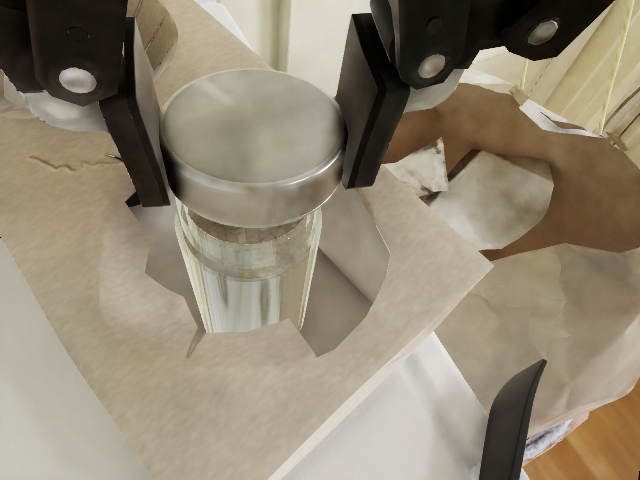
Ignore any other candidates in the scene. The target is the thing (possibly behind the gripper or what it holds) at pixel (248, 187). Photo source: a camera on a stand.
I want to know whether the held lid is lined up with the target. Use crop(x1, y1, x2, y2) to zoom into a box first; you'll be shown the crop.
crop(90, 70, 370, 350)
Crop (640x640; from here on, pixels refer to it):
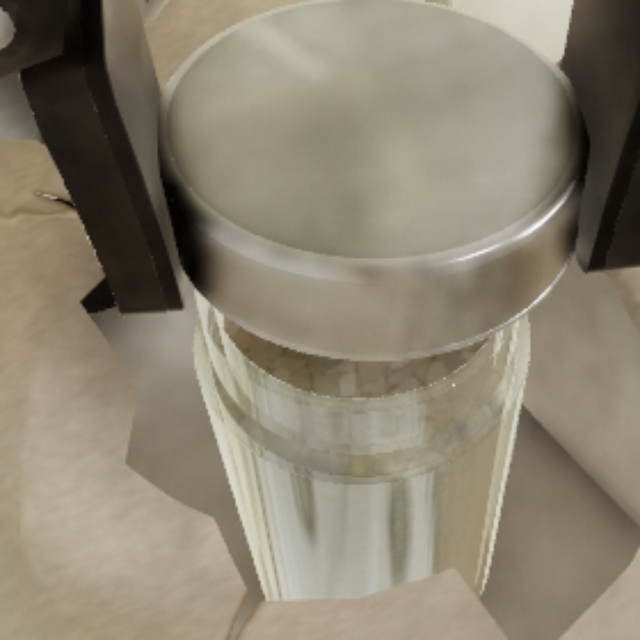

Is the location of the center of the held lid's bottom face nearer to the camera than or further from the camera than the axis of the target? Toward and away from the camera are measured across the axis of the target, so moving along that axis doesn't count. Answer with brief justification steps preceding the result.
Bottom at (378, 208), target at (362, 269)
Gap along the axis ≈ 10.2 mm
Pushed straight on, it lands at (380, 264)
Its miss has a component of 4.4 px further from the camera
Scale that way ≈ 6.77 px/mm
Offset = 4.4 / 6.77 = 0.6 mm
Answer: Further

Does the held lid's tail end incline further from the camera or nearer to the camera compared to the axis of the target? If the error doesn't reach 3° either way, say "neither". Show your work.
If it were straight, the held lid would be seen about 40° from end-on
It's seen about 47° from end-on
Its tail end leans 47 - 40 = 7° further from the camera, so its bottom points nearer to the camera
Answer: Further

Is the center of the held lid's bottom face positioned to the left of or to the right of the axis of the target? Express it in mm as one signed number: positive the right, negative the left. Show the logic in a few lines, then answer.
Bottom at (378, 208), target at (362, 269)
Gap along the axis ≈ 10.2 mm
Pushed straight on, it lands at (380, 264)
Its miss has a component of 18.2 px to the right
Scale that way ≈ 8.48 px/mm
Offset = 18.2 / 8.48 = 2.1 mm
Answer: 2.1

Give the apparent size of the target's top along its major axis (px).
331 px

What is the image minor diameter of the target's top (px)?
263 px

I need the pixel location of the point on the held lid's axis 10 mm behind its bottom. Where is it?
(376, 137)

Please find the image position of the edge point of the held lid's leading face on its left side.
(170, 212)

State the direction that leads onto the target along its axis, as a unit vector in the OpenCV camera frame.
[-0.10, 0.51, 0.86]

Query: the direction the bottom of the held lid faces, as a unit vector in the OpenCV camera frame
[-0.08, 0.61, 0.78]

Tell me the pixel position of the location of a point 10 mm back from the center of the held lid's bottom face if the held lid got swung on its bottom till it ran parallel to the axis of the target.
(376, 146)

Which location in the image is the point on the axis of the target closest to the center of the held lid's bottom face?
(359, 213)
